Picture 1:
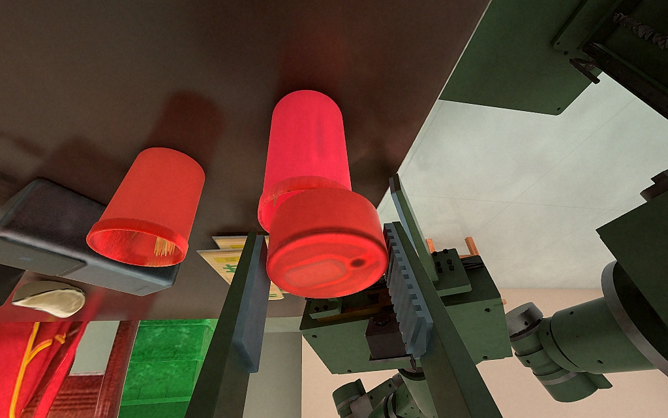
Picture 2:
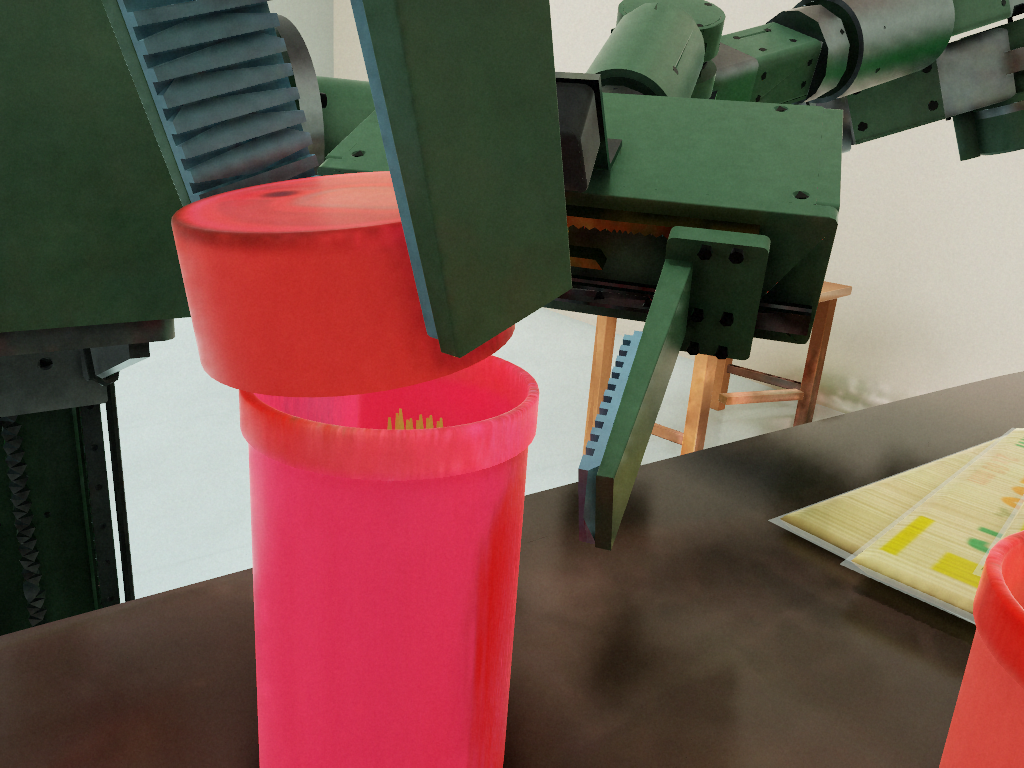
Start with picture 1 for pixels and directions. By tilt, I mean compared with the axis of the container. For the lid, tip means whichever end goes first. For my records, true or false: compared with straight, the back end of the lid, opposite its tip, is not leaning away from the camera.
True
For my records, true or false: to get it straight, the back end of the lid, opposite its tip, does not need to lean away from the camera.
False
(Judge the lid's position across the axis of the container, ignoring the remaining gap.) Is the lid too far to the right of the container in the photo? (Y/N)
Y
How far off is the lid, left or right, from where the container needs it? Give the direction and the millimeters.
8 mm right
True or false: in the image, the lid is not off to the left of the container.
True
